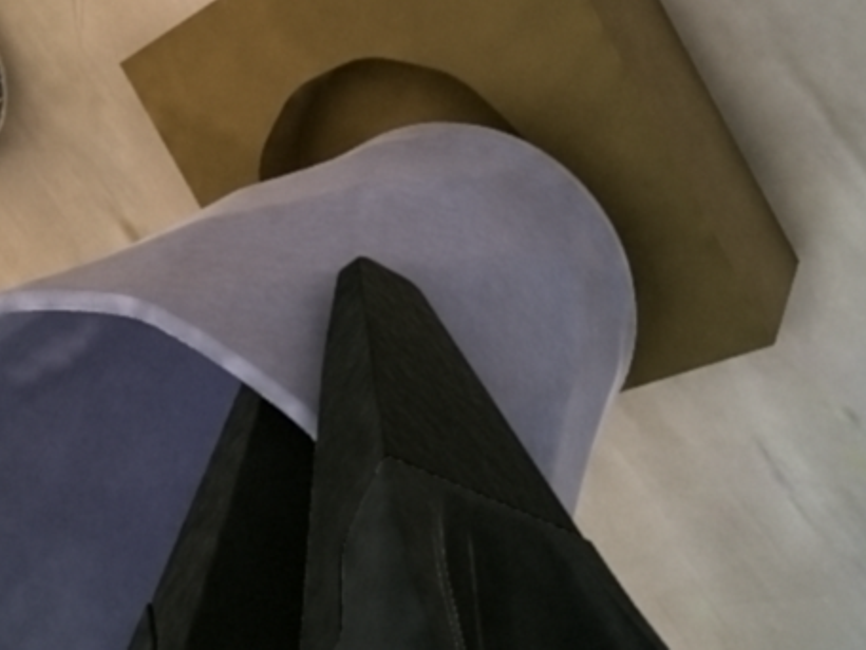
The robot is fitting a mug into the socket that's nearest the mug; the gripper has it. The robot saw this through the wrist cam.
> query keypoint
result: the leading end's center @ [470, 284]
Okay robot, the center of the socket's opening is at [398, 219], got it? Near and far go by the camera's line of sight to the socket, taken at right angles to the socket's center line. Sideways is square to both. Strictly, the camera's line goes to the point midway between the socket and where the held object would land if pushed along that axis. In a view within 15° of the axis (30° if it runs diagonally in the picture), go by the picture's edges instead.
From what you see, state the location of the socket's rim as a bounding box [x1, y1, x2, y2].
[260, 59, 557, 368]
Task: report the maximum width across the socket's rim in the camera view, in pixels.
332
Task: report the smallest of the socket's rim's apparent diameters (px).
272
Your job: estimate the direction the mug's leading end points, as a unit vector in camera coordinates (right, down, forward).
[0.43, -0.25, 0.87]
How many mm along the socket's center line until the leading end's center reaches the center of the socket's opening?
12.8 mm
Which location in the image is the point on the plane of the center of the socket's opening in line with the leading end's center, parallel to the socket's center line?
[493, 259]
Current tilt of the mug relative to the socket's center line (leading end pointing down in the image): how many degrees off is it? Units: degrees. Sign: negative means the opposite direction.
+1
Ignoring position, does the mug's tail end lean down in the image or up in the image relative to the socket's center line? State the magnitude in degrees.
1° up
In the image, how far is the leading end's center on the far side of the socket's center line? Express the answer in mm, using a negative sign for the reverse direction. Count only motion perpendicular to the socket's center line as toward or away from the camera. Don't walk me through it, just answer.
-11.0
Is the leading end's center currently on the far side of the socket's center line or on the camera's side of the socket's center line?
Camera's side
